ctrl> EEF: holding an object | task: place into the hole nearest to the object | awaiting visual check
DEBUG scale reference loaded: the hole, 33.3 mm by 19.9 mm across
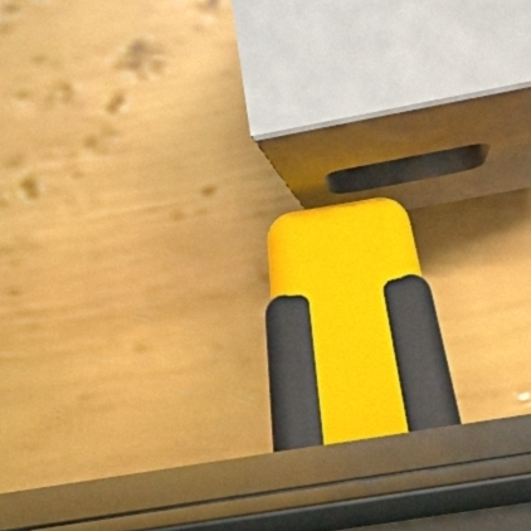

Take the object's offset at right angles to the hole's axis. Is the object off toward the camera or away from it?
away
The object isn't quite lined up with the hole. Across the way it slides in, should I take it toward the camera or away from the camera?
toward
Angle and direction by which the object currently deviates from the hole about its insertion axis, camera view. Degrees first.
2° clockwise
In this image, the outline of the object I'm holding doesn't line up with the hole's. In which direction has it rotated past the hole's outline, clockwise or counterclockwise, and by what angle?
Clockwise, 2°.
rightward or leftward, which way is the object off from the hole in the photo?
leftward
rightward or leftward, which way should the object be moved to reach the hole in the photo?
rightward
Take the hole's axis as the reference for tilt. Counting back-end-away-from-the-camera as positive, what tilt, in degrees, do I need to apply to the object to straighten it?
22 degrees
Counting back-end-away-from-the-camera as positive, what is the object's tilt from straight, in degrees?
-22 degrees
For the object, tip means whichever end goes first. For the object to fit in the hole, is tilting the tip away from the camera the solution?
No
